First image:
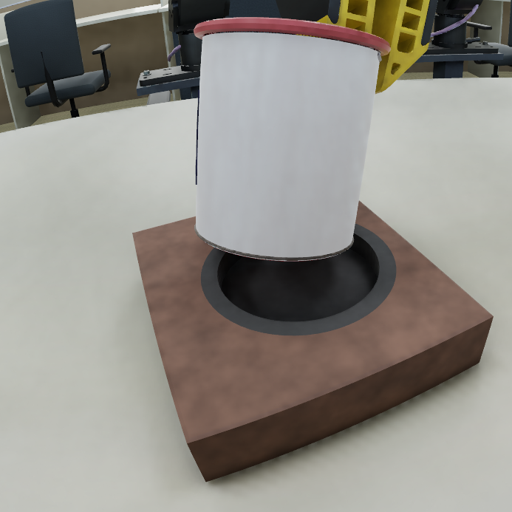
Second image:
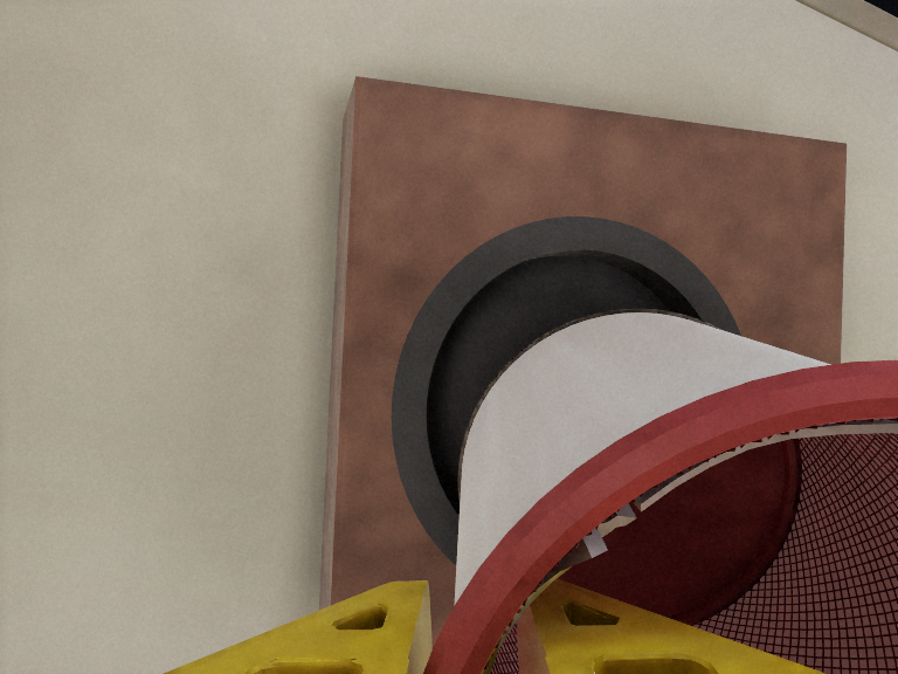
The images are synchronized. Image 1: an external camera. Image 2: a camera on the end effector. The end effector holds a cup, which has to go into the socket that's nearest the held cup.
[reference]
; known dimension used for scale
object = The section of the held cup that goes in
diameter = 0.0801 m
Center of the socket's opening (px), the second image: (585, 411)
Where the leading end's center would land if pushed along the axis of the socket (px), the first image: (276, 253)
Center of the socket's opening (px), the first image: (297, 264)
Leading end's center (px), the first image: (274, 233)
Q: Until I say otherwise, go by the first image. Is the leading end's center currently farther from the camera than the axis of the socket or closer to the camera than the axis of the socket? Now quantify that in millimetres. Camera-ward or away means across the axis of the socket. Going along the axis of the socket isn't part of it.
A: 11.3 mm farther
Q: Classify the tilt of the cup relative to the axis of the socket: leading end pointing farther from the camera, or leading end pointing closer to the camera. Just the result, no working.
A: Closer
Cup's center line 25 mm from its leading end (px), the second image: (659, 521)
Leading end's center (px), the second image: (628, 477)
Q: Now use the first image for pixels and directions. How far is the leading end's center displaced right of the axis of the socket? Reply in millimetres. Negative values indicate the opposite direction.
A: -10.6
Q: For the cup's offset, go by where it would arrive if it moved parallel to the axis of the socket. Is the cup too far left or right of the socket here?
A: left
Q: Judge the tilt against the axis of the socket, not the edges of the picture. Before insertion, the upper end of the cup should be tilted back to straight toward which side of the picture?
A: Left
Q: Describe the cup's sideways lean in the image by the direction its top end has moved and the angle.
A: Right, 9.3°
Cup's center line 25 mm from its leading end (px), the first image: (278, 185)
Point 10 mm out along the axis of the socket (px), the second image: (603, 415)
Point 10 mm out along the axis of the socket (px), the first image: (296, 248)
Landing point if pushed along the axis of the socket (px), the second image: (605, 469)
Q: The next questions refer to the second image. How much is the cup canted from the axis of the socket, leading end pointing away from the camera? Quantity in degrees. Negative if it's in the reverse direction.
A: 11.2
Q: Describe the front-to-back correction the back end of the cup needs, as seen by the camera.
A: Leaning away from the camera
